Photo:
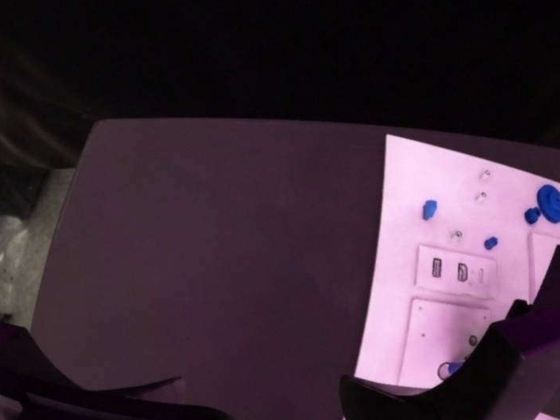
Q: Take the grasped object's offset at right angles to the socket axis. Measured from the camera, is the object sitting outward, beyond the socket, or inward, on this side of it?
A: Outward

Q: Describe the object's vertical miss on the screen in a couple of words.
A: Too far up
